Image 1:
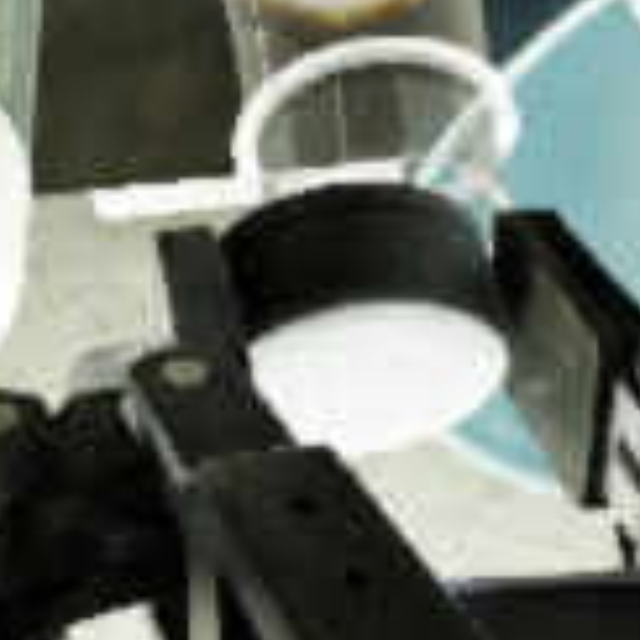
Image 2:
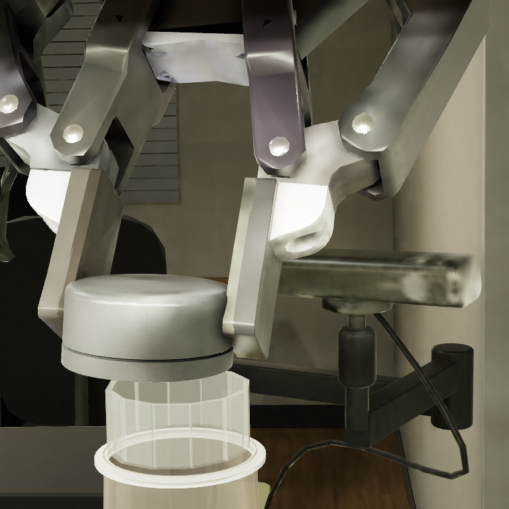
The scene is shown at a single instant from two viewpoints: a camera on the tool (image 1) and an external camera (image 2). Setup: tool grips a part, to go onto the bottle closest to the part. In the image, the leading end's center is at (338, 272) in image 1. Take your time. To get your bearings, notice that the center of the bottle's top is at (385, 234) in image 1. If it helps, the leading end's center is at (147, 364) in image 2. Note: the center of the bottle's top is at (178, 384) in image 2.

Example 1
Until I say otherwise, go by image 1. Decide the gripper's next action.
Tilt the part's tail end 4° left, pivoting on its leading end. Move the part 6.8 mm right. Then guide it straight on.
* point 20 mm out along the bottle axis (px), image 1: (402, 360)
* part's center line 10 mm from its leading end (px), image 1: (350, 333)
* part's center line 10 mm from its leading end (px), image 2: (149, 320)
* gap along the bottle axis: 4.9 mm
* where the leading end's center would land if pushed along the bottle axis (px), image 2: (148, 385)
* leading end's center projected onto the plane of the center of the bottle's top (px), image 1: (334, 243)
